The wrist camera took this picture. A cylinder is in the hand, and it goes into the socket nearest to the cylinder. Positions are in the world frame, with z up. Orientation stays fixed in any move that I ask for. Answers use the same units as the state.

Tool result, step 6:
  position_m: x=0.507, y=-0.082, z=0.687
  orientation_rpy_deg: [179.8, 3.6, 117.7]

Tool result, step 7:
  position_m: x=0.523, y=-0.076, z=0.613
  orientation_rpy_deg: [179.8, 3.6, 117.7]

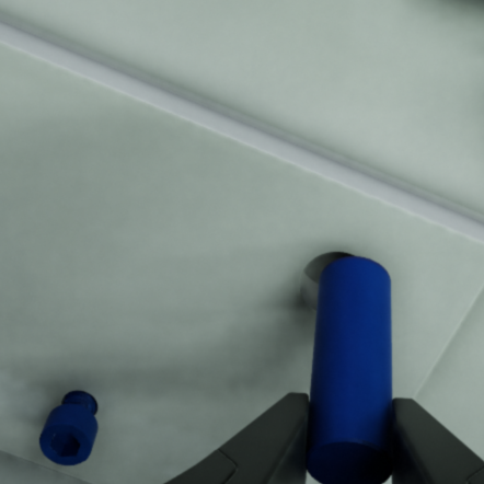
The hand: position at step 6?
x=0.507, y=-0.082, z=0.687

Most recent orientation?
[179.8, 3.6, 117.7]
